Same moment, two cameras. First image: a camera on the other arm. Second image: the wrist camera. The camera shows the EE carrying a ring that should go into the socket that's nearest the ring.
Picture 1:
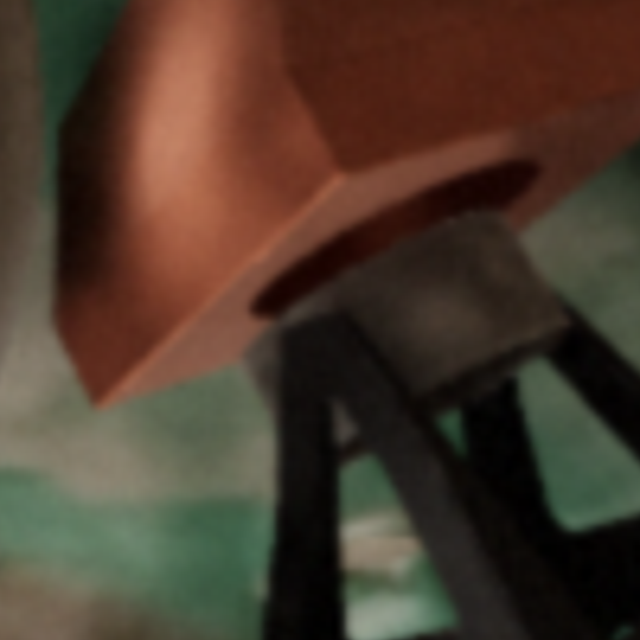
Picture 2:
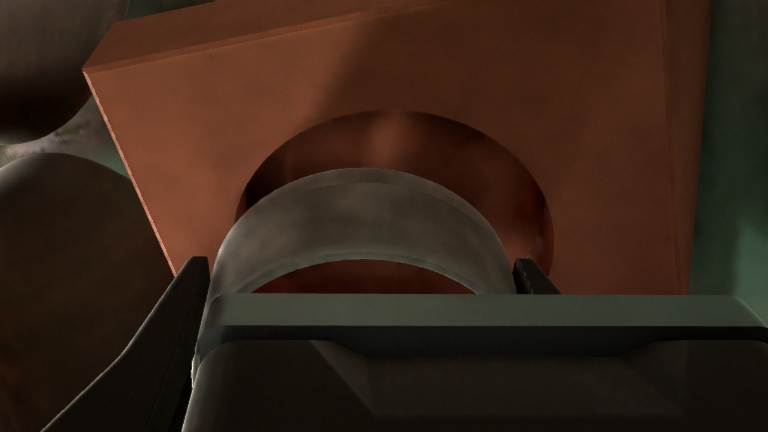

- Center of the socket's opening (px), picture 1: [394, 242]
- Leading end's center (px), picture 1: [369, 287]
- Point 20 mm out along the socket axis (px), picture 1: [443, 332]
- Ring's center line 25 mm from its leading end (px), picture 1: [436, 399]
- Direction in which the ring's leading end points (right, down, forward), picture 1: [-0.46, -0.85, 0.26]
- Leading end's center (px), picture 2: [362, 295]
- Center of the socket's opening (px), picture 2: [392, 252]
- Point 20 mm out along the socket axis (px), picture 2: [390, 320]
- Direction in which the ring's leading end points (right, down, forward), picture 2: [-0.02, -0.54, 0.84]
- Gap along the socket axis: 6 mm
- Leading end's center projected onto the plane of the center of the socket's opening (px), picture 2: [364, 276]
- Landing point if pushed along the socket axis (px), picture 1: [355, 261]

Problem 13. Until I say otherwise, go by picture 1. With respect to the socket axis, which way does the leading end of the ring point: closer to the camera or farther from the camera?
Closer

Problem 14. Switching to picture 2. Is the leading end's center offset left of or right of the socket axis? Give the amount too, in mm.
Left, 5 mm

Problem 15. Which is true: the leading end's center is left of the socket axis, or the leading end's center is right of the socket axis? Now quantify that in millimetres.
Left, 5 mm

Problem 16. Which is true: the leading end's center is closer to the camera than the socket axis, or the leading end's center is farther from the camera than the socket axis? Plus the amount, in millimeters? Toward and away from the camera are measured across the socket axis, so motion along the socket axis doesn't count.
Farther, 7 mm
